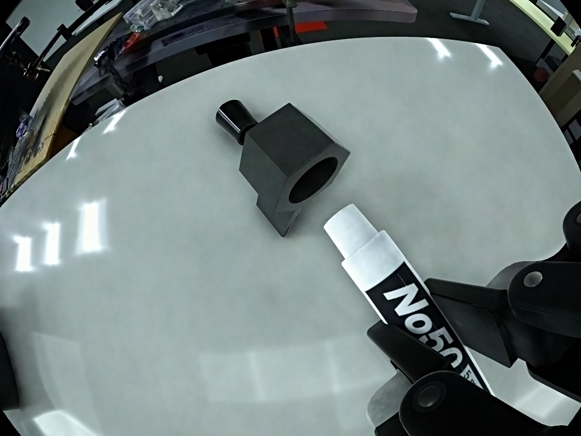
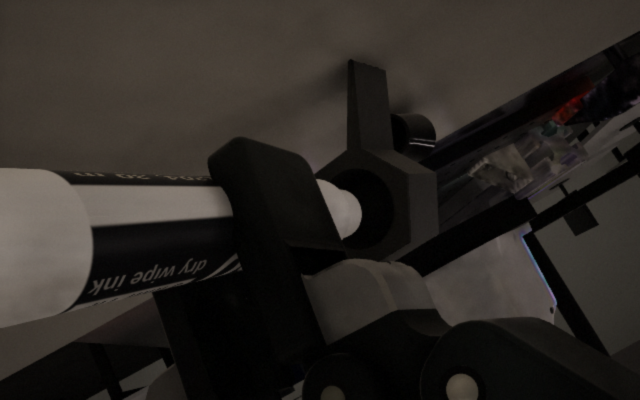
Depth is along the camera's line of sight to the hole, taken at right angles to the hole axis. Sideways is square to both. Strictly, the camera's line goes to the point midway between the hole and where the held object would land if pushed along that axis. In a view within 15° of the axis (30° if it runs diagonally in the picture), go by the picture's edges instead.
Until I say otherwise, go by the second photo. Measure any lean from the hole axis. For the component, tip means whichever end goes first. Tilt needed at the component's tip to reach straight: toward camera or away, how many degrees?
Toward, 3°
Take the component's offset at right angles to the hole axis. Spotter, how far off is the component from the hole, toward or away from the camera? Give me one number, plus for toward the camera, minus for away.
+2.7 mm
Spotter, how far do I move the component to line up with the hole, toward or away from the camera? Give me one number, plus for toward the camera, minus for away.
-2.7 mm
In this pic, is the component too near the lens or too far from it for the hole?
Too near
